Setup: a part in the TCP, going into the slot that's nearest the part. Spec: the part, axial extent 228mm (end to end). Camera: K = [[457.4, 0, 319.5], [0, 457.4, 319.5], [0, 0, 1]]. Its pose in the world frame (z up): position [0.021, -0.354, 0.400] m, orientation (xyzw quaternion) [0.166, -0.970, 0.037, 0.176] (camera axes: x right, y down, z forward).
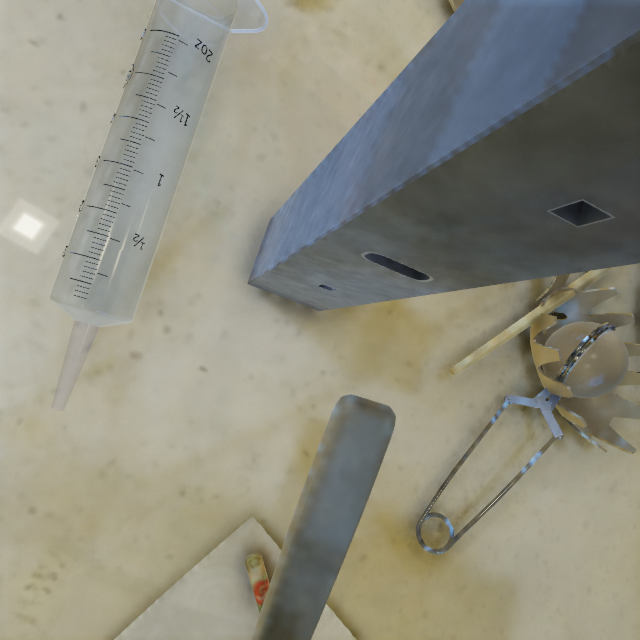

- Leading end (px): [371, 400]
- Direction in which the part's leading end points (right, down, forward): [0.35, -0.94, -0.04]
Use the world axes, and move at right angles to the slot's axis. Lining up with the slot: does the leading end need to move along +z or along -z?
-z
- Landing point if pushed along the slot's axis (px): [412, 263]
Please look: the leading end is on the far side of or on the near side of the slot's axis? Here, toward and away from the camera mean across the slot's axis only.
Near side
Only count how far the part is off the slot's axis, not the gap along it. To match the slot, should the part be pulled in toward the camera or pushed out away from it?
Pushed out
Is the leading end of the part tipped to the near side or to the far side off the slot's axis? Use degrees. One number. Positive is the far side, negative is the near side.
-9
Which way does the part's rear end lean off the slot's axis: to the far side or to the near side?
Far side
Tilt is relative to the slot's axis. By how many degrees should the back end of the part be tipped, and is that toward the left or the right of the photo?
4°, toward the right.
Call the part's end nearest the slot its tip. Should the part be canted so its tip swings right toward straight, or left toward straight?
Left
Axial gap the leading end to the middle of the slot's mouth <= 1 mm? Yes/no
No
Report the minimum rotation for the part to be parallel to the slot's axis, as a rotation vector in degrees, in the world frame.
[10, 0, -1]
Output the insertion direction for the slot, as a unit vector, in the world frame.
[0.00, -1.00, 0.00]
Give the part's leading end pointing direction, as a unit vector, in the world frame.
[0.02, -0.99, 0.17]
